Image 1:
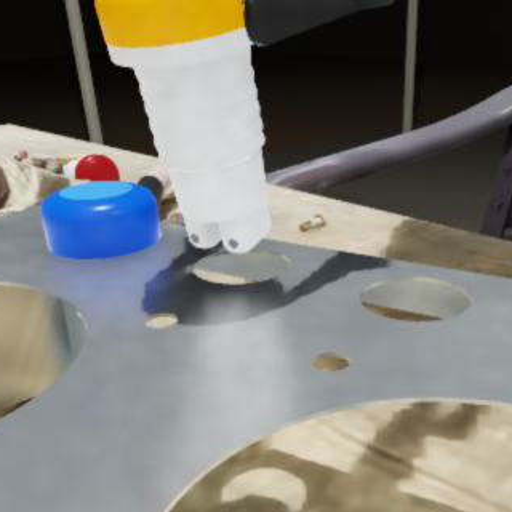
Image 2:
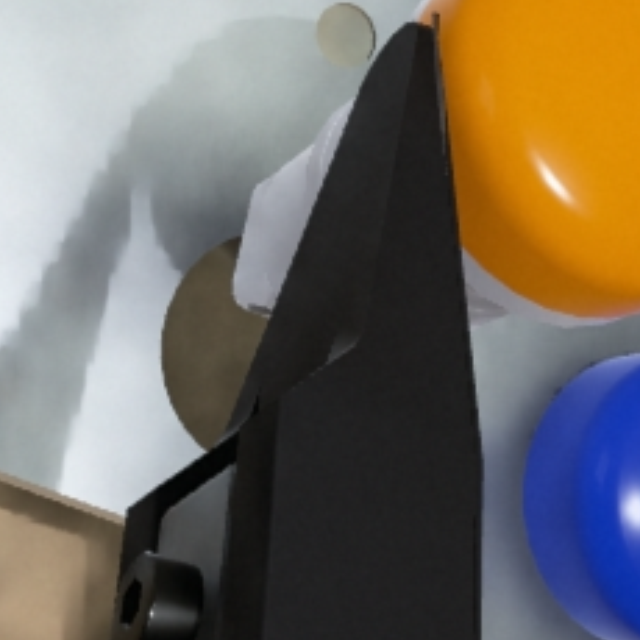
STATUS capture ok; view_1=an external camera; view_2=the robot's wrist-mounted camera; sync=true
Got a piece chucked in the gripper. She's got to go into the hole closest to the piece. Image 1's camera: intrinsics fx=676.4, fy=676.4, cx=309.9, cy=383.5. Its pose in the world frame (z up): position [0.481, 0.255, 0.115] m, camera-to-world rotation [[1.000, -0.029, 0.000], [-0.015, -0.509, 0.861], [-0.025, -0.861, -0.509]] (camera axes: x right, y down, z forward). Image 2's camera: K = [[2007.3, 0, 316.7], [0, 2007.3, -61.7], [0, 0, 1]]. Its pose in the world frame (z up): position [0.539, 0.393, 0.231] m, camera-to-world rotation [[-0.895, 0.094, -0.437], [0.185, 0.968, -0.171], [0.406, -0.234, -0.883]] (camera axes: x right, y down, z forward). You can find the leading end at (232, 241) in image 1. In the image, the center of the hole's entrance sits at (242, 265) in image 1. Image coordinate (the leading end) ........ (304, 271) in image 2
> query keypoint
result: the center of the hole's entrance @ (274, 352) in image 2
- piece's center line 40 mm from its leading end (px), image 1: (185, 29)
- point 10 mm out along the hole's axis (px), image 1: (238, 220)
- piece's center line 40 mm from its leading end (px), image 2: (563, 131)
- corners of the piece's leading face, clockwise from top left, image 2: (248, 185), (383, 238), (361, 359), (220, 307)
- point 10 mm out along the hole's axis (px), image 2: (319, 345)
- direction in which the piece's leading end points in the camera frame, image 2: [-0.47, 0.38, 0.80]
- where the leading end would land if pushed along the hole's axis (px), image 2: (270, 279)
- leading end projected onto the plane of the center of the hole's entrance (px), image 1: (235, 276)
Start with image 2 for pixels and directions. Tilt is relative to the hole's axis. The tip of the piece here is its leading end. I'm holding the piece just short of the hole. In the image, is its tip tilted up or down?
Down
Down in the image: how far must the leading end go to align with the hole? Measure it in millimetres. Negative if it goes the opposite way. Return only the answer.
6.4
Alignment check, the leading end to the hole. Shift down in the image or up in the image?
down
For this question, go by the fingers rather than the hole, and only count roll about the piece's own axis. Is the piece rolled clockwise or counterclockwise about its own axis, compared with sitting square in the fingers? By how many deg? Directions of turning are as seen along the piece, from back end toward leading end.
clockwise, 2.3°
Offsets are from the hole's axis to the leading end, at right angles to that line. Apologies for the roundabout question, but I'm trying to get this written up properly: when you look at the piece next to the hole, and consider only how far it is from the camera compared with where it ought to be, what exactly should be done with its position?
Move it closer to the camera
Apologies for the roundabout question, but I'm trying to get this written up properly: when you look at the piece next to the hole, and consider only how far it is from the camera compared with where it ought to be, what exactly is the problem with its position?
It's too far from the camera
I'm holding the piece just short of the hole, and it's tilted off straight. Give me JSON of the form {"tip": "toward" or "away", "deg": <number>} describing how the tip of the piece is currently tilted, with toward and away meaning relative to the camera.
{"tip": "toward", "deg": 5.9}
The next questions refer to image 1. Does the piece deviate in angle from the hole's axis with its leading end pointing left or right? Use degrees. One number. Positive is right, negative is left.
6.8
